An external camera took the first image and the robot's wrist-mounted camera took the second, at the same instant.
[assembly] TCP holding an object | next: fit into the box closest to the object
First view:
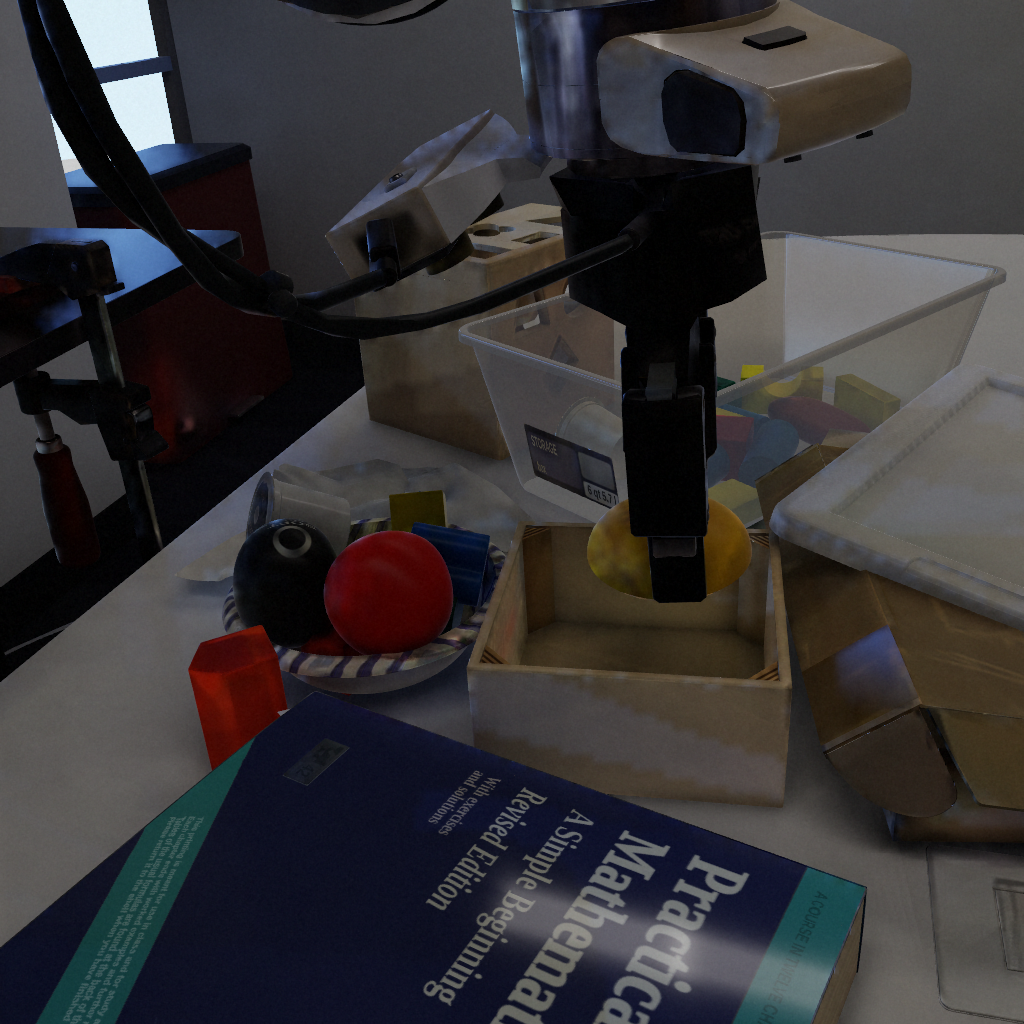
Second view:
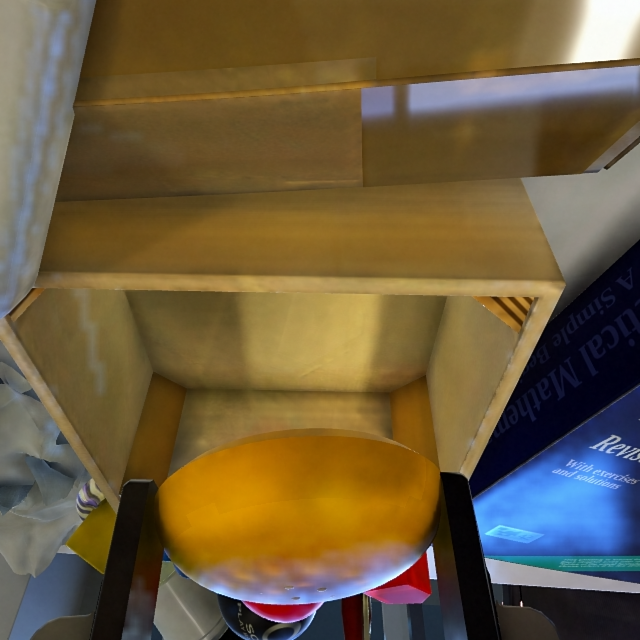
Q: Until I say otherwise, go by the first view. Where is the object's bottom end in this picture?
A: (668, 557)

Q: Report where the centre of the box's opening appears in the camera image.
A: (636, 592)

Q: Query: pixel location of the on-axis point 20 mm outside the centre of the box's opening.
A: (636, 554)

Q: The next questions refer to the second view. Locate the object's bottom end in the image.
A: (300, 490)

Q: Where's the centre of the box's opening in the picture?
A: (274, 434)

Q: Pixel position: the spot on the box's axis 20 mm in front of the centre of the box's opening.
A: (269, 498)

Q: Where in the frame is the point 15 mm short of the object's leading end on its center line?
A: (304, 551)

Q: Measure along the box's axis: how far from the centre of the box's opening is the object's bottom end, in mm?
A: 24 mm

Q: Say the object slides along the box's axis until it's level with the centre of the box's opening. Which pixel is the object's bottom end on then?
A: (304, 408)

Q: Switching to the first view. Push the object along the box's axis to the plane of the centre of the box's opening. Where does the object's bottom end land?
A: (668, 605)

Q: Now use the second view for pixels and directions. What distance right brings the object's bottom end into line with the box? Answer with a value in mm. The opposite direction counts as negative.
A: -8

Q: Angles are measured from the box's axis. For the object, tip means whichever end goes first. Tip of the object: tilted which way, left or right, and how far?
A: 5° to the left

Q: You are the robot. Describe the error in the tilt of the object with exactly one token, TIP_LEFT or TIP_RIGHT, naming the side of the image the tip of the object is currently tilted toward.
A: TIP_LEFT

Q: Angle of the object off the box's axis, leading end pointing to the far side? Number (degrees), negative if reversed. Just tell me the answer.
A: -1

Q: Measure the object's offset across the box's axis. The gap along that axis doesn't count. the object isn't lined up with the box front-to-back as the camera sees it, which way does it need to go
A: back, away from the camera

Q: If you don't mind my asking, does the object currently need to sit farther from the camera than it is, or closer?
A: farther

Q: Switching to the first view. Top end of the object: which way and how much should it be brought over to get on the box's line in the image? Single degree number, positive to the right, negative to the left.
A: 2°

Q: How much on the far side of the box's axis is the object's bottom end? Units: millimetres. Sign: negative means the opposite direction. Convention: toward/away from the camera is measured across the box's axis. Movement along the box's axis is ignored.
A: -10
